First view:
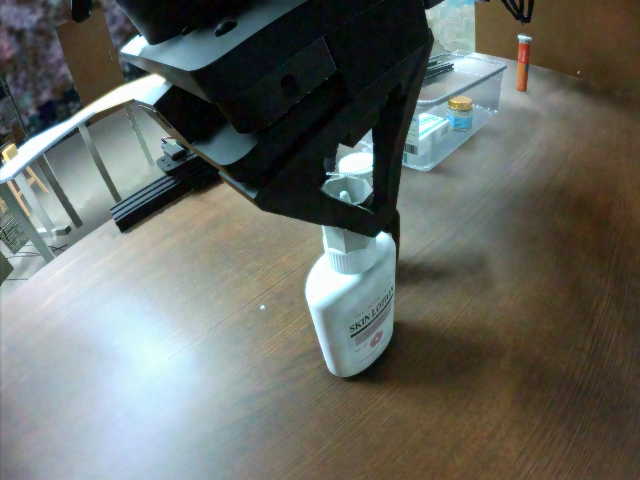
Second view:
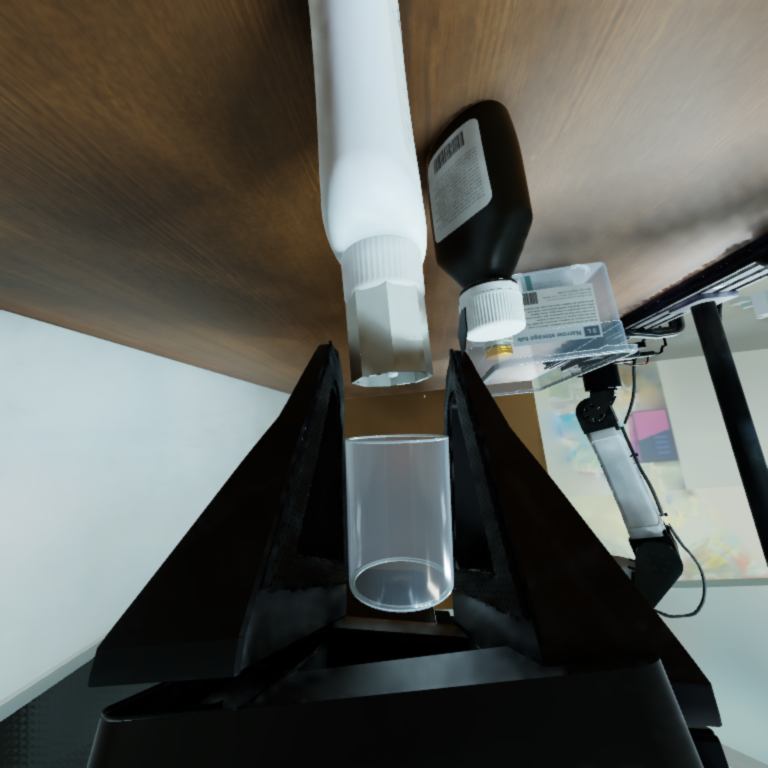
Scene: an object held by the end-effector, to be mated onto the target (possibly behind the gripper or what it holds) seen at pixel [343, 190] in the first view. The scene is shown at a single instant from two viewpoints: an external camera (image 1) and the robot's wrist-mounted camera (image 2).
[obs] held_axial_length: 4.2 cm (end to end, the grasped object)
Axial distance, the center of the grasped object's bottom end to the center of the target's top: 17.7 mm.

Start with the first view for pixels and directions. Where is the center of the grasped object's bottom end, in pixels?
[339, 155]
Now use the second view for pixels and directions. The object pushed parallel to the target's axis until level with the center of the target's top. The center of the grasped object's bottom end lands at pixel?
[390, 379]
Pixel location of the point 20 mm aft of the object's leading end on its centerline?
[398, 505]
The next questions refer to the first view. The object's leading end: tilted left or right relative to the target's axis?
Left
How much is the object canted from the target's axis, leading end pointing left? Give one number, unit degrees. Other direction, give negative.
5
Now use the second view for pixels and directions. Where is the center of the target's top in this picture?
[392, 379]
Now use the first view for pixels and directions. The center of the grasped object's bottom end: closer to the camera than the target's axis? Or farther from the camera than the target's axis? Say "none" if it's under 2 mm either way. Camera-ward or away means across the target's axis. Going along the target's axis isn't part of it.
none
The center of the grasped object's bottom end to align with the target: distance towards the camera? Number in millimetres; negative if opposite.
-0.5
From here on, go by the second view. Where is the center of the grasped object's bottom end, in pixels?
[396, 437]
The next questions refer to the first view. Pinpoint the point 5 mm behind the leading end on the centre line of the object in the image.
[339, 144]
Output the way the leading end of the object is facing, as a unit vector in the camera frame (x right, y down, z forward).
[0.07, 0.73, 0.68]
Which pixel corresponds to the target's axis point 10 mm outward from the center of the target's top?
[341, 171]
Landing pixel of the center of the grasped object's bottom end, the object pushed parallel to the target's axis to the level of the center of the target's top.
[344, 191]
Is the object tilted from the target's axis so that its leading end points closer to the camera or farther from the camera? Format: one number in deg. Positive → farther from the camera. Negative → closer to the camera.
1
